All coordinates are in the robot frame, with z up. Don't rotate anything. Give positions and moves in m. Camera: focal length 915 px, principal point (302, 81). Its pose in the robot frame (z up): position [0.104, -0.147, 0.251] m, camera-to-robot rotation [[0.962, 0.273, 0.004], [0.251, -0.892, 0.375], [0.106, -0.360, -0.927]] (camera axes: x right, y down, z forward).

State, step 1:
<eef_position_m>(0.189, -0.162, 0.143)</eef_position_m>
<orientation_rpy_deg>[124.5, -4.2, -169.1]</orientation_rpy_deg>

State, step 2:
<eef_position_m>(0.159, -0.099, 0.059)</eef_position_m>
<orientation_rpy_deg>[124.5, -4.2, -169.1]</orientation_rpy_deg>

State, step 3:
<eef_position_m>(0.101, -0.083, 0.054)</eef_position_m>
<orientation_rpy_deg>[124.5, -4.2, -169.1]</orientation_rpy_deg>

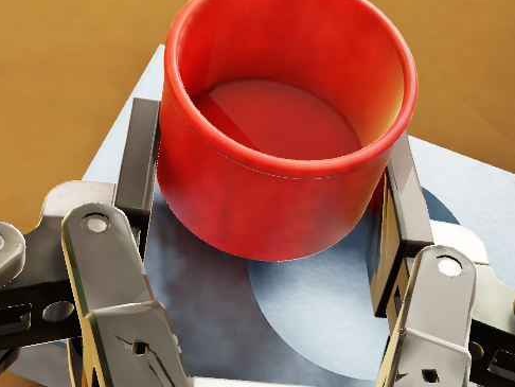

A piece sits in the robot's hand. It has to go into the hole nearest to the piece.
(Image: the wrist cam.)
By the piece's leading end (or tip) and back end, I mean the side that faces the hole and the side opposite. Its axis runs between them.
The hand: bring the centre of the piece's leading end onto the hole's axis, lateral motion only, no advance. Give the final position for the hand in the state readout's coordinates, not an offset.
(0.129, -0.092, 0.057)
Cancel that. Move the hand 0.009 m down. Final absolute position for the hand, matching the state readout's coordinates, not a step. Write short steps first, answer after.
Now at (0.101, -0.083, 0.054)
Move by (0.000, 0.000, -0.009)
x: 0.101 + 0.000 = 0.101
y: -0.083 + 0.000 = -0.083
z: 0.054 - 0.009 = 0.045
Answer: (0.101, -0.083, 0.045)
